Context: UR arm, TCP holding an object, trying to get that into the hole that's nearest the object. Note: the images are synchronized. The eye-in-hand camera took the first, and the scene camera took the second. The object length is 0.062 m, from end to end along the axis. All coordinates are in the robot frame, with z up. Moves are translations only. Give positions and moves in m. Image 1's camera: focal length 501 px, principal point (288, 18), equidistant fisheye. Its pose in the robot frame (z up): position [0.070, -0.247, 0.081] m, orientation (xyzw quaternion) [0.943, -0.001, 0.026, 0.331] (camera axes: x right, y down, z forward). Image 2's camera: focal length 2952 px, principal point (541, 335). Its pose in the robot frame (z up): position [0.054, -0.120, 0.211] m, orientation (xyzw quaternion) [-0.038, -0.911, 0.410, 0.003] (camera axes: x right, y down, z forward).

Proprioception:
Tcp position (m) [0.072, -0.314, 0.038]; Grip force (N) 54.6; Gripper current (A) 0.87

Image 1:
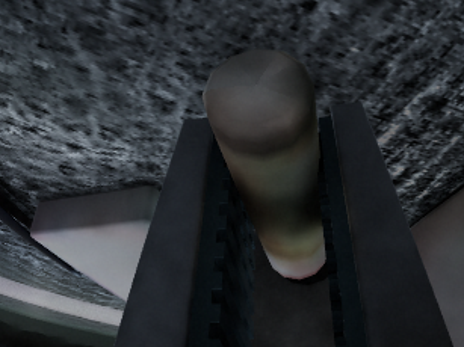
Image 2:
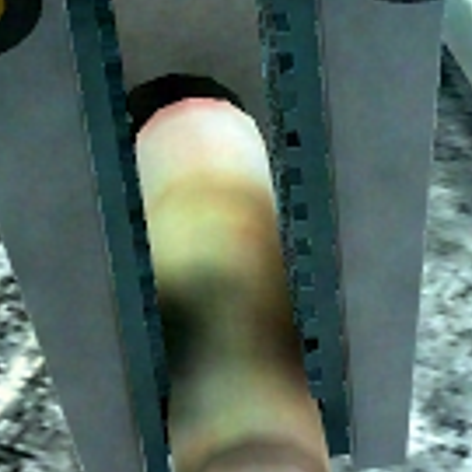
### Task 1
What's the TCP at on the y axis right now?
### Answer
-0.314
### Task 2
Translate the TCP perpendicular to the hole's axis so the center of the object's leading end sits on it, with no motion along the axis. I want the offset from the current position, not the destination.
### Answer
[0.002, 0.000, -0.001]
